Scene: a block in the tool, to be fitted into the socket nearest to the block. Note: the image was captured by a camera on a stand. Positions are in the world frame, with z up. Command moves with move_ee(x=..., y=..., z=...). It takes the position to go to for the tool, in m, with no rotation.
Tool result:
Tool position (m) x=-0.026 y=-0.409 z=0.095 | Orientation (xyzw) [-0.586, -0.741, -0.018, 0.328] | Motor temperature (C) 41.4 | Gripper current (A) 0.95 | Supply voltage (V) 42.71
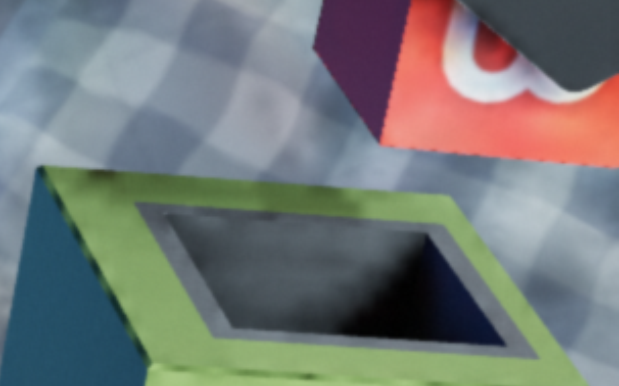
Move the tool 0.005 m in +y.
move_ee(x=-0.026, y=-0.404, z=0.095)
